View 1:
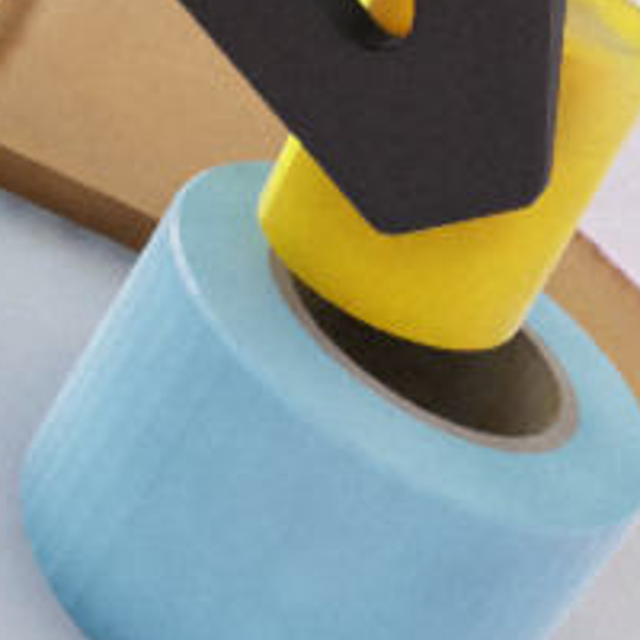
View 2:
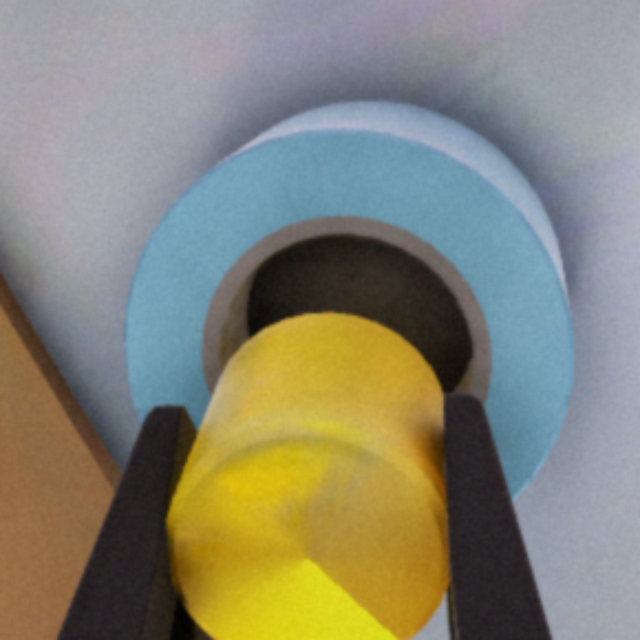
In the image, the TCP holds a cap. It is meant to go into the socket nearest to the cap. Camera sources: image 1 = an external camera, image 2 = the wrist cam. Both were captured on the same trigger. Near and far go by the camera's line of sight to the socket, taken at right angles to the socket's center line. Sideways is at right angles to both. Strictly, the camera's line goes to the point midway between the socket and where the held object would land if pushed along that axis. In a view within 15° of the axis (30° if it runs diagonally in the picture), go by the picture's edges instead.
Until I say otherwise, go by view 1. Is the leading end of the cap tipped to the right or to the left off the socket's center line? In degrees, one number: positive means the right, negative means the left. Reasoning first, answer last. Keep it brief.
Leading end at (392, 258)
10 mm back along its center line: (441, 166)
If it were straight, that would be at (450, 169)
The difference has a component of 9.2 px to the left
At about 11.46 px/mm, that's 9.2 / 11.46 = 0.8 mm
Its back end leans asin(0.8 / 10) = 5° that way, so its leading end points to the right
=> 5
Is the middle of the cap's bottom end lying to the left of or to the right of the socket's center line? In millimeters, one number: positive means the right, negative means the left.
-6.2
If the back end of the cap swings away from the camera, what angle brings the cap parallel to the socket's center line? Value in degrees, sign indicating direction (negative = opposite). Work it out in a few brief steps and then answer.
Leading end at (392, 258)
10 mm back along its center line: (441, 166)
If it were straight, that would be at (450, 169)
The difference has a component of 2.0 px nearer to the camera
At about 3.81 px/mm, that's 2.0 / 3.81 = 0.5 mm
Its back end leans asin(0.5 / 10) = 3° that way, so its leading end points further from the camera
=> 3
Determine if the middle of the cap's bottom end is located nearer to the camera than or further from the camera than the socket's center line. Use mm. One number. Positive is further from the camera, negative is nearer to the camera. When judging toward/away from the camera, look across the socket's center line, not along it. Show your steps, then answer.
View 1: leading end at (392, 258), socket at (429, 328)
View 2: leading end at (329, 424), socket at (345, 360)
Let g be the gap along the axis, d the offset away from view 1's camera, and s the offset to the right in view 1
s ≈ -6.2 mm
In view 1 it looks 3.4 mm out along the axis: 0.91 g + 0.42 d + 0.01 s = 3.4
In view 2 it looks 1.1 mm across the axis (right is positive): -0.84 d - 0.54 s = 1.1
Solving: g = 2.6 mm, d = 2.7 mm
=> 2.7
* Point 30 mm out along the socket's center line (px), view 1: (615, 53)
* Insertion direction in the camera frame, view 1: [-0.53, 0.79, 0.31]
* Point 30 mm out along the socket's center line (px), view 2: (303, 461)
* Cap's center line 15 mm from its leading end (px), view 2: (319, 486)
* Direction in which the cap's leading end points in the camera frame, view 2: [0.01, -0.41, 0.91]
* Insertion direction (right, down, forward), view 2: [0.08, -0.34, 0.94]
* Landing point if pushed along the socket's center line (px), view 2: (332, 417)
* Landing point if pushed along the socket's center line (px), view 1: (378, 280)
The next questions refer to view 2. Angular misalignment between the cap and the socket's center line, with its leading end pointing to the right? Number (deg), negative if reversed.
-5
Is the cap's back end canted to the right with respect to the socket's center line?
Yes
